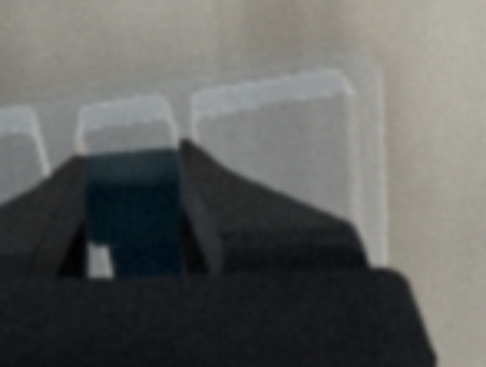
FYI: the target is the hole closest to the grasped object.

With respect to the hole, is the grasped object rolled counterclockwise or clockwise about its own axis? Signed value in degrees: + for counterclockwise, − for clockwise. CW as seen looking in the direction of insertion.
-6

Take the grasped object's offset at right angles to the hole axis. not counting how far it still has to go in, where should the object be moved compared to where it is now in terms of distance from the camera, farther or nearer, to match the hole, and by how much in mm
farther, 2.3 mm

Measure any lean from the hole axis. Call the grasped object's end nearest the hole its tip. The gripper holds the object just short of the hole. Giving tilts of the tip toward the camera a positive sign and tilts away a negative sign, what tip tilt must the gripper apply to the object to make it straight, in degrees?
-9°

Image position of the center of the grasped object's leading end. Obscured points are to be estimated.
[131, 181]

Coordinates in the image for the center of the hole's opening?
[132, 168]

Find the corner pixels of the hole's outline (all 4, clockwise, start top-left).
[72, 133], [174, 116], [189, 201], [92, 217]

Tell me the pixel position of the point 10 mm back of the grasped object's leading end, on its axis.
[135, 215]

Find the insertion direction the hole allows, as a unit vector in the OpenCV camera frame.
[-0.11, -0.46, 0.88]

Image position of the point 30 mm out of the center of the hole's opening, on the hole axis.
[140, 256]

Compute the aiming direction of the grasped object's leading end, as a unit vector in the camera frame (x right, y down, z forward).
[-0.12, -0.59, 0.80]

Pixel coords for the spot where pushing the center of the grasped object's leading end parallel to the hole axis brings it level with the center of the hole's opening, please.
[129, 160]
